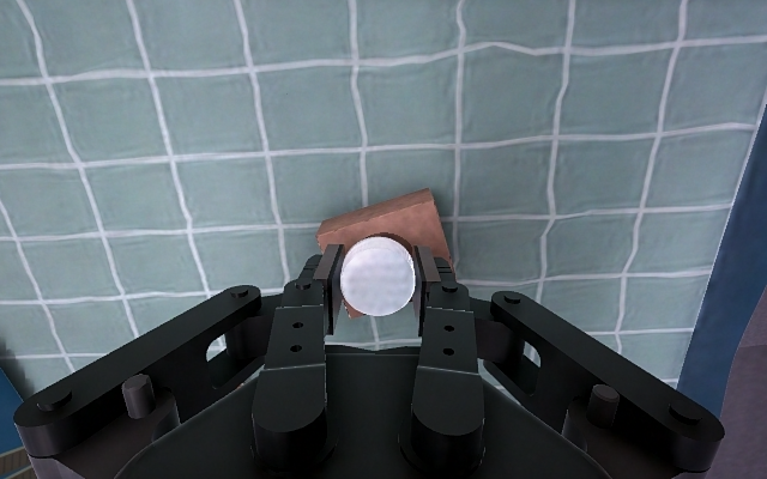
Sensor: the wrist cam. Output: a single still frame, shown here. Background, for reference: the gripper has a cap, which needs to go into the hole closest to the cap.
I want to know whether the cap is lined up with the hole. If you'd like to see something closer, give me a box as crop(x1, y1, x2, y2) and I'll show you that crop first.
crop(290, 160, 450, 320)
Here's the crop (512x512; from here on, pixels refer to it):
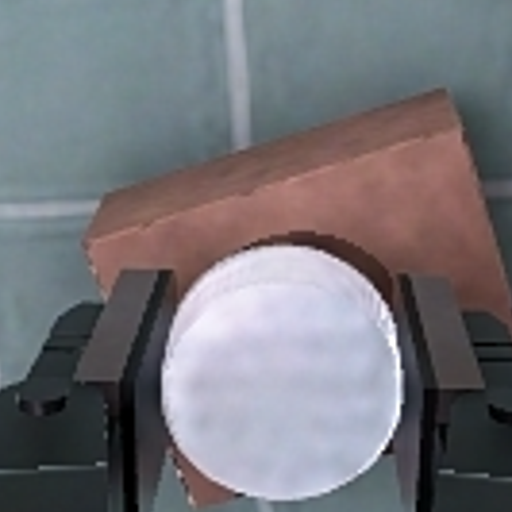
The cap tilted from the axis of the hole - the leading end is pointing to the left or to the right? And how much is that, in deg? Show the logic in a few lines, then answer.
Leading end at (282, 351)
10 mm back along its center line: (281, 384)
If it were straight, that would be at (281, 387)
The difference has a component of 0.0 px to the left
At about 7.95 px/mm, that's 0.0 / 7.95 = 0.0 mm
Its rear end leans asin(0.0 / 10) = 0° that way
=> 0°
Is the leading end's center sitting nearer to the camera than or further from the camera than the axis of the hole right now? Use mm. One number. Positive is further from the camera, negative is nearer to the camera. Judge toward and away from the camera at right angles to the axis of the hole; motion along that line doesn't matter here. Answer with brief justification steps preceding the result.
Leading end at (282, 351), hole at (301, 332)
Gap along the axis ≈ 21.0 mm
Pushed straight in, it lands at (284, 289)
Its miss has a component of 42.9 px nearer to the camera
Scale that way ≈ 6.04 px/mm
Offset = 42.9 / 6.04 = 7.1 mm
=> -7.1
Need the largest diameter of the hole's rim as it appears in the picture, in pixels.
214
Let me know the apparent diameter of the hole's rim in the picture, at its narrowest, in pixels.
193
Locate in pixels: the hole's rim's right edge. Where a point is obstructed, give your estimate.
(408, 332)
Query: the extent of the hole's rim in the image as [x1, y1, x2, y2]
[194, 232, 407, 425]
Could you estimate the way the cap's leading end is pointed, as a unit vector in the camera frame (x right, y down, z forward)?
[0.00, -0.34, 0.94]
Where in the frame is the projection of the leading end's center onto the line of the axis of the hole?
(301, 398)
